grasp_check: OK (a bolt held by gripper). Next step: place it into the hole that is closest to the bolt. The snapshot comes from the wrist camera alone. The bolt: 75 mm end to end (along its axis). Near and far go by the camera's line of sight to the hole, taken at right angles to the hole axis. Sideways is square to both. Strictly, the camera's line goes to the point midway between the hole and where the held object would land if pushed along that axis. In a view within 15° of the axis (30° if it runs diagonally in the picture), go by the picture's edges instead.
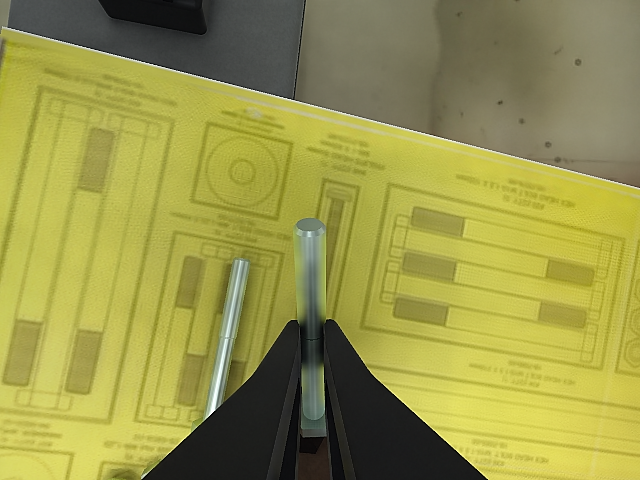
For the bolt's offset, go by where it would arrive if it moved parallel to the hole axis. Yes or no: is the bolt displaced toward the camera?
No
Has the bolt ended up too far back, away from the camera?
Yes
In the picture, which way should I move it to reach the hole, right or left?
left
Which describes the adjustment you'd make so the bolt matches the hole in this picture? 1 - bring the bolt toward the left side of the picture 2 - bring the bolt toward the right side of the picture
1
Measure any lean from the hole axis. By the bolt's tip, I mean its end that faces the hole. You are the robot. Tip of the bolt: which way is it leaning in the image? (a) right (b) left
a
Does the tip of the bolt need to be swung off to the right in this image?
No.
